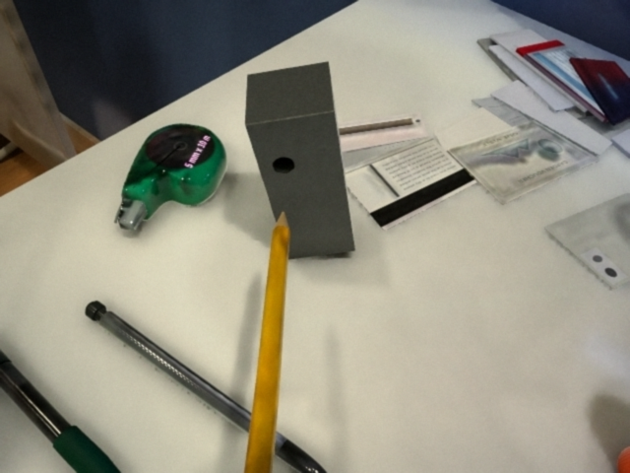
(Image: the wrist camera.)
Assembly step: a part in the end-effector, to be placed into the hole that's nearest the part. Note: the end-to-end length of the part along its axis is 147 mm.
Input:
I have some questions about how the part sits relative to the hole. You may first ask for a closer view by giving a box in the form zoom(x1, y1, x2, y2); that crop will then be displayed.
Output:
zoom(180, 130, 360, 310)
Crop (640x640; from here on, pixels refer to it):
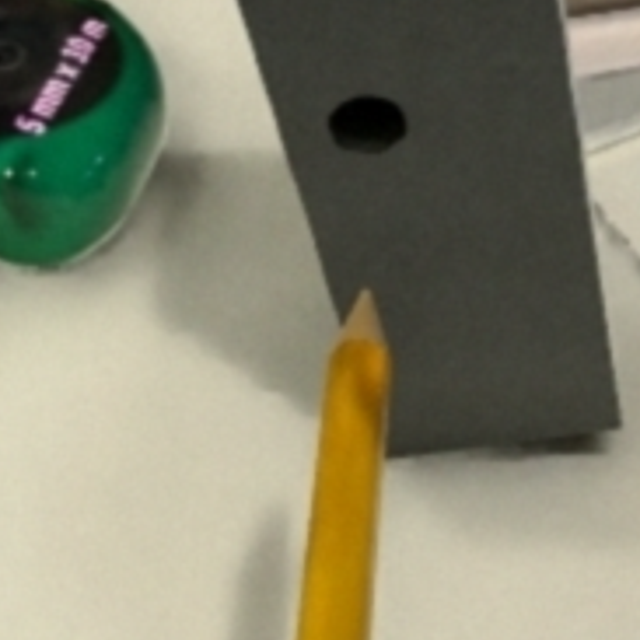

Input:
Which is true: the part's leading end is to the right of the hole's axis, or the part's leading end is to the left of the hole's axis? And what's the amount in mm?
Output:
Left, 1 mm

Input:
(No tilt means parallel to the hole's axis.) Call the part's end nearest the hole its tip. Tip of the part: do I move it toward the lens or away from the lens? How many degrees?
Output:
Toward the lens, 12°

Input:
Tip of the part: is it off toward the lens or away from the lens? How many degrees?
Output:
Away from the lens, 12°

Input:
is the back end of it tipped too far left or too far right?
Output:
left

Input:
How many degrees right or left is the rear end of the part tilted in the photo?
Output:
4° left.
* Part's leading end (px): (366, 291)
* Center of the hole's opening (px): (367, 125)
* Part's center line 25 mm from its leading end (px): (354, 423)
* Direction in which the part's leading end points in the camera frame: [0.01, -0.62, 0.79]
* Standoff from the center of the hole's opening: 27 mm
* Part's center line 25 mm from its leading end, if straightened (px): (369, 456)
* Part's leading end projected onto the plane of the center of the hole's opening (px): (363, 136)
